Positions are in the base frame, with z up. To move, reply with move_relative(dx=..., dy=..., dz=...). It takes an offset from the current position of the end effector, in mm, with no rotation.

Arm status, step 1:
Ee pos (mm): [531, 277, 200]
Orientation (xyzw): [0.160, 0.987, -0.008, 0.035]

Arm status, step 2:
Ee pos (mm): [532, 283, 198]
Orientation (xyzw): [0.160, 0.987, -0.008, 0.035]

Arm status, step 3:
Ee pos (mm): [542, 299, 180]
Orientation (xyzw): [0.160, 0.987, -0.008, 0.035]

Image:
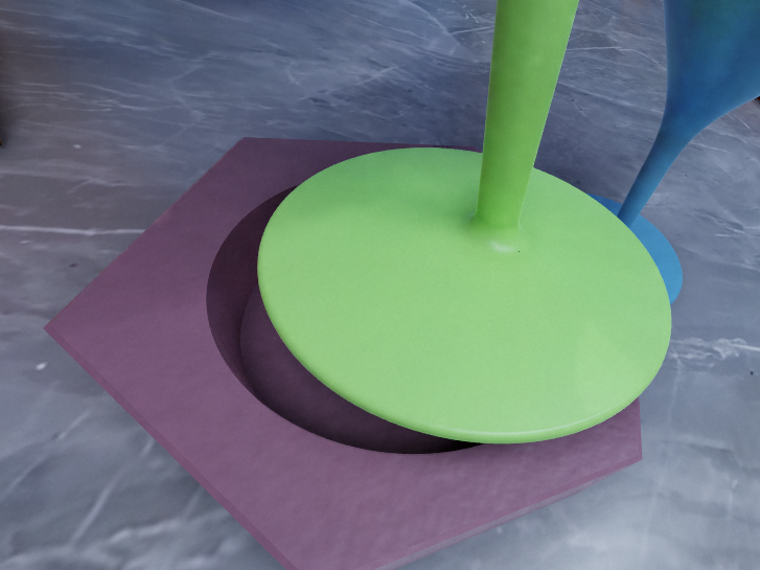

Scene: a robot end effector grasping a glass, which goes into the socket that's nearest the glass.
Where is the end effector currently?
[542, 299, 180]
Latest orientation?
[0.160, 0.987, -0.008, 0.035]
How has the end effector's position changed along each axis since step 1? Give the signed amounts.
[11, 22, -20]
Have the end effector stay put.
move_relative(dx=0, dy=0, dz=0)
